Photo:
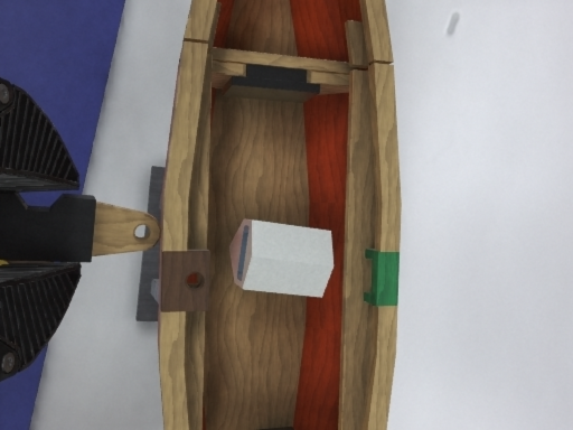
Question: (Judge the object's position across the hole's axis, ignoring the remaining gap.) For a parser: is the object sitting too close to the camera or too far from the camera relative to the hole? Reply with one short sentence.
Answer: It is too close to the camera.
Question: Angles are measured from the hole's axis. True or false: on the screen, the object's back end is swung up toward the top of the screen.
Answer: False
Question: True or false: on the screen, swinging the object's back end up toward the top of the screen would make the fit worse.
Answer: False
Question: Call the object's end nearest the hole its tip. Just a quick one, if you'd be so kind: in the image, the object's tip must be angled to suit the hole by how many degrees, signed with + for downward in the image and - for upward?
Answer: +4°
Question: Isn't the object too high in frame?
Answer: Yes
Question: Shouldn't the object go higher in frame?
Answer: No
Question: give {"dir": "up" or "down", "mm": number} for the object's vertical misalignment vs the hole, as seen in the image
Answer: {"dir": "up", "mm": 4}
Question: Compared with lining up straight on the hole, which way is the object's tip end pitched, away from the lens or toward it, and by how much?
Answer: Away from the lens, 7°
